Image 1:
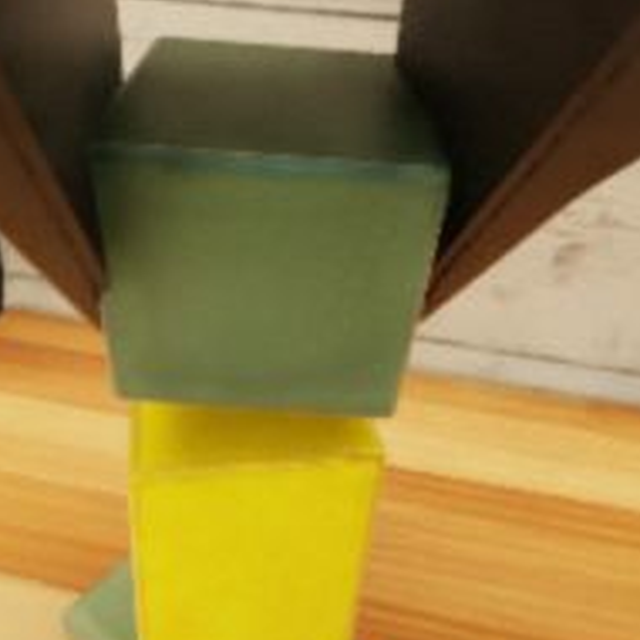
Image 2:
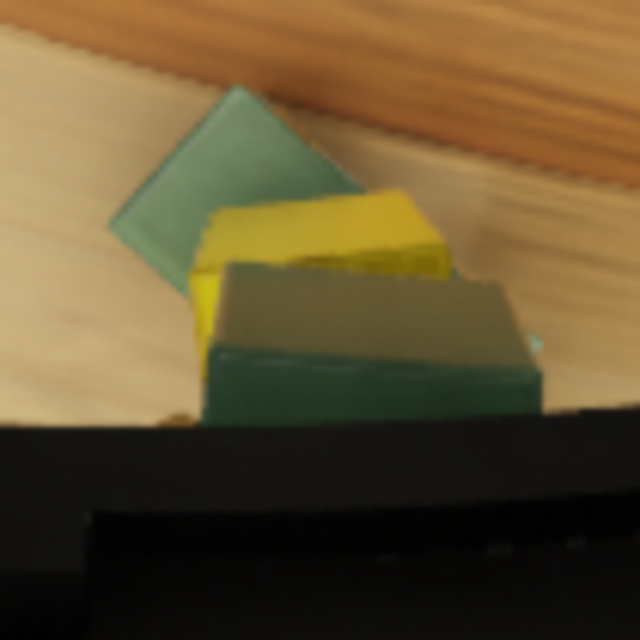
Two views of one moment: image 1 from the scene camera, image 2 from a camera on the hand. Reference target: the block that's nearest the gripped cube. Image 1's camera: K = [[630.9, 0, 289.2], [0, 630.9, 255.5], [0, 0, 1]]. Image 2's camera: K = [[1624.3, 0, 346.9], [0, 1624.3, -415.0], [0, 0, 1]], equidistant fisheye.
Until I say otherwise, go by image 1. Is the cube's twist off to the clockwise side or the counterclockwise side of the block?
clockwise
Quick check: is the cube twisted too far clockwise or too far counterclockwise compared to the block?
clockwise
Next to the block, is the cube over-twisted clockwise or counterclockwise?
clockwise
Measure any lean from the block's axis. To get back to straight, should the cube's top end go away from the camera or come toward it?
Away
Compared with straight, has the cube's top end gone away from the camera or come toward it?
Toward
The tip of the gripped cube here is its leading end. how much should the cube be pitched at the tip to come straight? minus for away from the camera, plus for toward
+8°
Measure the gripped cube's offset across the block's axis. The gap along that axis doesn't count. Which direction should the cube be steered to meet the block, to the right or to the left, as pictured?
It should be steered to the left.
